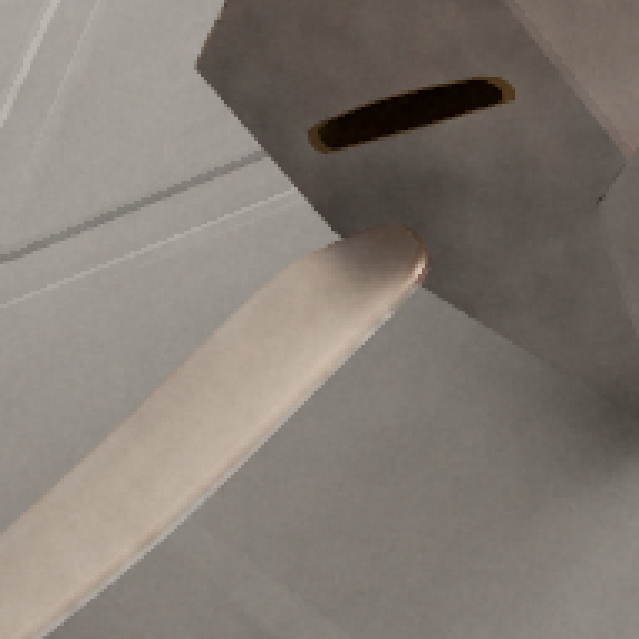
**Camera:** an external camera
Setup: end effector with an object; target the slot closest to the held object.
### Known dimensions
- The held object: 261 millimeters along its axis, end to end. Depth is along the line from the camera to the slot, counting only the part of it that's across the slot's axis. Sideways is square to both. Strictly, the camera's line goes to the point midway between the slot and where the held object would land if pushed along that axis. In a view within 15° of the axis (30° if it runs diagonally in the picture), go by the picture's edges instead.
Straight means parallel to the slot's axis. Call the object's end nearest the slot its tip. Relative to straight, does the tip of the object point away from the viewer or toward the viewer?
toward
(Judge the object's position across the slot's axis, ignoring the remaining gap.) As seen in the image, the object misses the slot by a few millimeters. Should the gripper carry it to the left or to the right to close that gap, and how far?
To the left, 3.9 mm
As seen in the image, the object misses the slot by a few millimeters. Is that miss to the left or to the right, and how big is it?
To the right, 3.9 mm
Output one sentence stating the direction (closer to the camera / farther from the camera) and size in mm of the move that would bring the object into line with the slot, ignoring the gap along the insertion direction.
Move it 1.4 mm closer to the camera.
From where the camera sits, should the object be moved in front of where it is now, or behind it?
in front
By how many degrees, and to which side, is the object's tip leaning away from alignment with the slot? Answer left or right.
14.5 degrees, right
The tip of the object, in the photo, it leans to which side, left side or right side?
right
